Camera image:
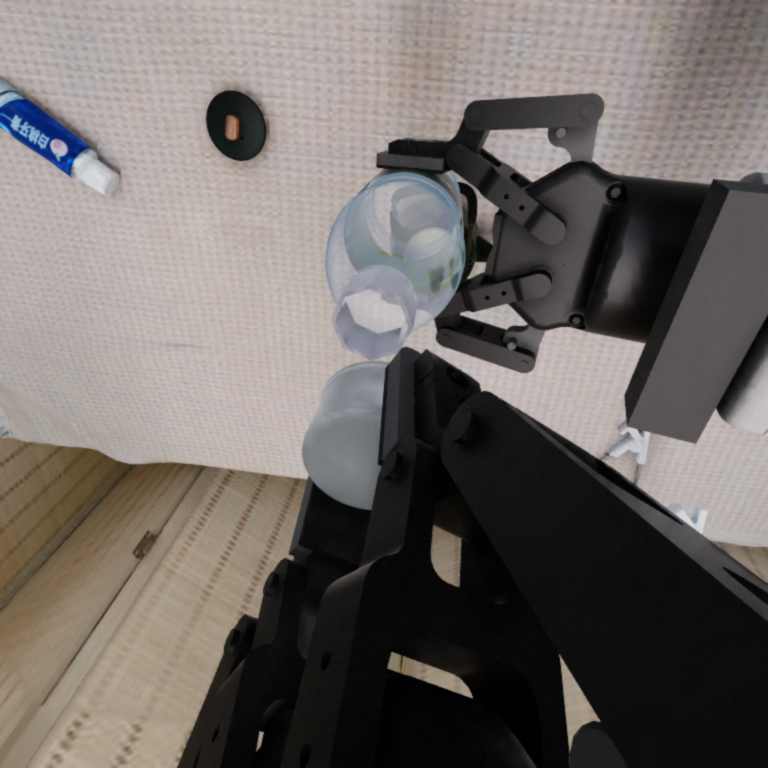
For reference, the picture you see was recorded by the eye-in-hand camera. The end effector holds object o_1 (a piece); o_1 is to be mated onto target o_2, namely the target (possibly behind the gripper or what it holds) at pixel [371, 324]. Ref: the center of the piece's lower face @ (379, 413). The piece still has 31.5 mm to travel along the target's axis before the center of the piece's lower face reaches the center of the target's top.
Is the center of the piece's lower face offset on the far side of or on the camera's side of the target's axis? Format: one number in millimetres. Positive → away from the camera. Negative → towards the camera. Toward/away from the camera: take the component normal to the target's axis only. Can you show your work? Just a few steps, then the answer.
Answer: Leading end at (379, 413), target at (371, 324)
Gap along the axis ≈ 31.5 mm
Pushed straight on, it lands at (391, 358)
Its miss has a component of 27.3 px away from the camera
Scale that way ≈ 2.66 px/mm
Offset = 27.3 / 2.66 = 10.3 mm
Final answer: 10.3

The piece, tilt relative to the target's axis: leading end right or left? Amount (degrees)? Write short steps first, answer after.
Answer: Leading end at (379, 413)
20 mm back along its center line: (365, 461)
If it were straight, that would be at (368, 461)
The difference has a component of 2.7 px left
At about 4.11 px/mm, that's 2.7 / 4.11 = 0.7 mm
Its rear end leans asin(0.7 / 20) = 2° that way, so its leading end points right
Final answer: Right, 2°

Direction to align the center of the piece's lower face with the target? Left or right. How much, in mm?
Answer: Left, 9.6 mm

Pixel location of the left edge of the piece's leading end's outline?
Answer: (321, 395)

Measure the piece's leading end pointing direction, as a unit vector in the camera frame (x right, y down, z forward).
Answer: [0.16, -0.53, 0.83]

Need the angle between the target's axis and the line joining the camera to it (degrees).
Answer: 27°

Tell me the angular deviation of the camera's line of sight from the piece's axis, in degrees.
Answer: 37°
